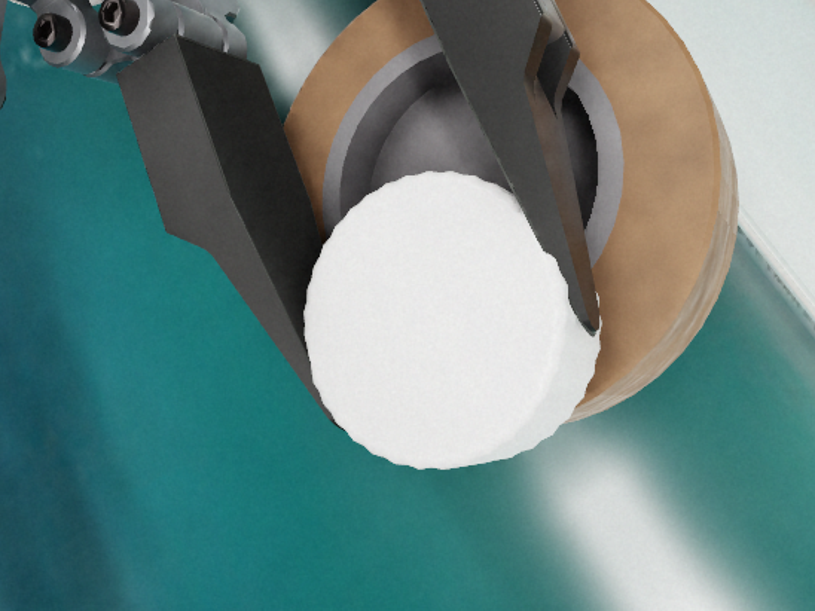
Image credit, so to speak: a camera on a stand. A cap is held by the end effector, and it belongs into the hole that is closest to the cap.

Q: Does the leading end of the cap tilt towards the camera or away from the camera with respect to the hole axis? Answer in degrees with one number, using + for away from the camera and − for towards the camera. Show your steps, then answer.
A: If it were straight, the cap would be seen about 24° from end-on
It's seen about 25° from end-on
Its tail end leans 25 - 24 = 1° away from the camera, so its leading end points towards the camera
Answer: -1
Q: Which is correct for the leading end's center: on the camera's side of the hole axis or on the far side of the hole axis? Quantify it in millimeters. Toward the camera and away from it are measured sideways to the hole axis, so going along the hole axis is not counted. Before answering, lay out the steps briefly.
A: Leading end at [470, 322], hole at [457, 177]
Gap along the axis ≈ 2.4 mm
Pushed straight in, it lands at [477, 323]
Its miss has a component of 69.1 px towards the camera
Scale that way ≈ 6.15 px/mm
Offset = 69.1 / 6.15 = 11.2 mm
Answer: 11.2 mm to the camera's side
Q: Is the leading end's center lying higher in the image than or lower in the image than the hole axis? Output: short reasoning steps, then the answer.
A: Leading end at [470, 322], hole at [457, 177]
Gap along the axis ≈ 2.4 mm
Pushed straight in, it lands at [477, 323]
Its miss has a component of 129.5 px down in the image
Scale that way ≈ 6.82 px/mm
Offset = 129.5 / 6.82 = 19.0 mm
Answer: Lower
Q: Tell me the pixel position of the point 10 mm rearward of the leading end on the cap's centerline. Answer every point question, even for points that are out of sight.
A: [438, 316]
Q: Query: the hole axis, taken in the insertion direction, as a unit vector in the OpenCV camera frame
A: [0.49, 0.23, 0.84]
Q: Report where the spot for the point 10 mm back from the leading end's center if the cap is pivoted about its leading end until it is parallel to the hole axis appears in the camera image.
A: [438, 316]
